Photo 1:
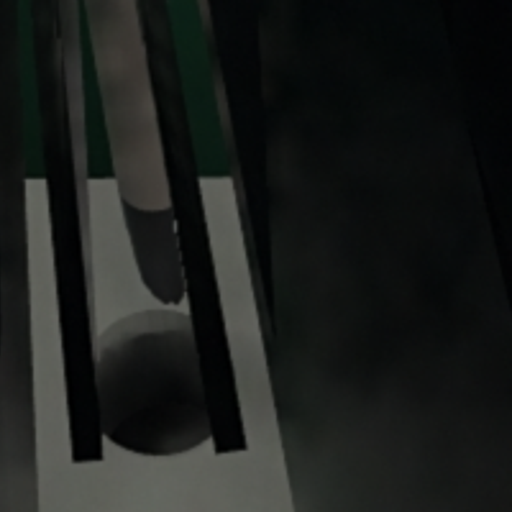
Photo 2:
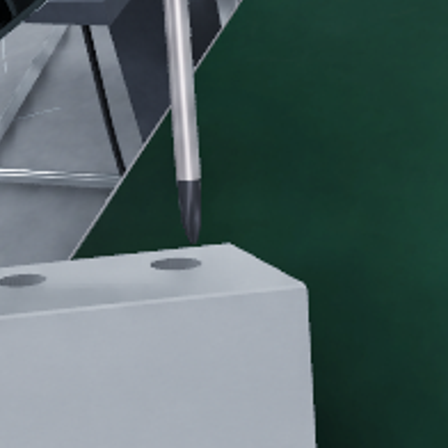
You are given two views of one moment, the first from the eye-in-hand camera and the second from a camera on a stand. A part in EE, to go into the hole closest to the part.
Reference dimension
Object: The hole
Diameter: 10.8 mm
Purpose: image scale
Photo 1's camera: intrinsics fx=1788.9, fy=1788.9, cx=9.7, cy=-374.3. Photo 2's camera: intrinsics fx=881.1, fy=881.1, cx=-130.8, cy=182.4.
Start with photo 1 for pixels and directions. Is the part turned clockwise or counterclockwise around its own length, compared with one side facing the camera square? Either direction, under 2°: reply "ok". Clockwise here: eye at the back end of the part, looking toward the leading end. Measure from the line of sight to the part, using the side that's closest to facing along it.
clockwise
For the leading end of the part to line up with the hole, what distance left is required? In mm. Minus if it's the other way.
1.7
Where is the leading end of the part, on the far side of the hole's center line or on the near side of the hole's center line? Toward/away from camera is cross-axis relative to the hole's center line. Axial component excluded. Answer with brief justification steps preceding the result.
Photo 1: leading end at (171, 298), hole at (158, 380)
Photo 2: leading end at (193, 243), hole at (175, 263)
Let g be the gap along the axis, d the offset away from photo 1's camera, and s the offset to the right in photo 1
s ≈ 1.7 mm
In photo 1 it looks 5.1 mm out along the axis: 0.49 g + 0.87 d - 0.01 s = 5.1
In photo 2 it looks 4.2 mm out along the axis: 0.97 g + 0.1 d - 0.22 s = 4.2
Solving: g = 4.4 mm, d = 3.4 mm
So: far side
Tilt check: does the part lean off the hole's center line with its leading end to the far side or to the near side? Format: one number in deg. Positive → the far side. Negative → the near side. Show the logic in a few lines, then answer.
If it were straight, the part would be seen about 31° from end-on
It's seen about 32° from end-on
Its back end leans 32 - 31 = 1° to the far side, so its leading end points to the near side
So: -1
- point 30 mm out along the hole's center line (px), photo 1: (119, 116)
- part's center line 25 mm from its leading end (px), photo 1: (137, 69)
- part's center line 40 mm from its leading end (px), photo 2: (181, 55)
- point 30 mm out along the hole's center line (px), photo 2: (165, 125)
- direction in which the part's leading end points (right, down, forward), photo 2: [0.10, 0.99, 0.12]
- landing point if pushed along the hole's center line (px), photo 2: (194, 263)
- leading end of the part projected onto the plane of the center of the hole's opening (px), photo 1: (176, 332)
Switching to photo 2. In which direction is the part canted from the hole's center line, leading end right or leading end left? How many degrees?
left, 1°
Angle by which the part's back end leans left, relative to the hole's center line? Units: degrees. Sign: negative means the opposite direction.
-1
